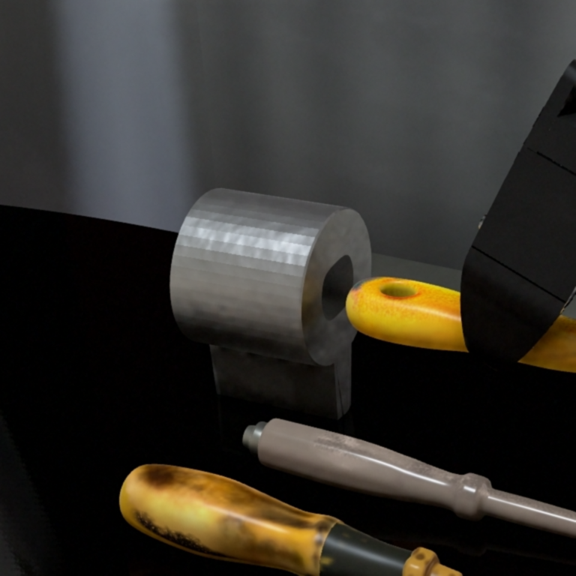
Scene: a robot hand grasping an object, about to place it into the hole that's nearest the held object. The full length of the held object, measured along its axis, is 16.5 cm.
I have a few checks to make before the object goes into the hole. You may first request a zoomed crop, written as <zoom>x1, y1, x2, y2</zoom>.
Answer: <zoom>240, 170, 530, 460</zoom>
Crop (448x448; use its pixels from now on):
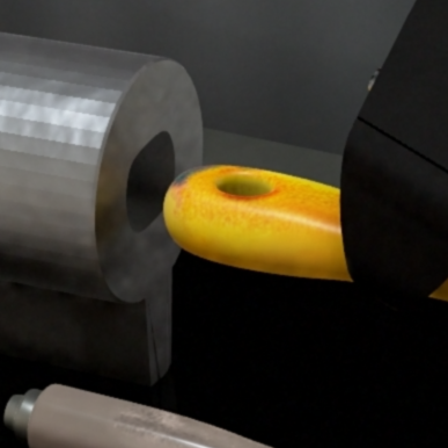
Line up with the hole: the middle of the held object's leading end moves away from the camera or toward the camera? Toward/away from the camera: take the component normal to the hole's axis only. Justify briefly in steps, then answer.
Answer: Leading end at (165, 201), hole at (151, 181)
Gap along the axis ≈ 6.8 mm
Pushed straight in, it lands at (132, 195)
Its miss has a component of 15.7 px toward the camera
Scale that way ≈ 2.22 px/mm
Offset = 15.7 / 2.22 = 7.1 mm
Final answer: Away
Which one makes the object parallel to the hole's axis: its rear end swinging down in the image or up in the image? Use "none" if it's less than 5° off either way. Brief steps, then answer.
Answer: Leading end at (165, 201)
30 mm back along its center line: (315, 231)
If it were straight, that would be at (316, 228)
The difference has a component of 2.8 px down in the image
At about 5.59 px/mm, that's 2.8 / 5.59 = 0.5 mm
Its rear end leans asin(0.5 / 30) = 1° that way, so its leading end points up in the image
Final answer: none
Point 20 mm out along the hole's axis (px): (248, 198)
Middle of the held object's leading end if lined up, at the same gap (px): (183, 187)
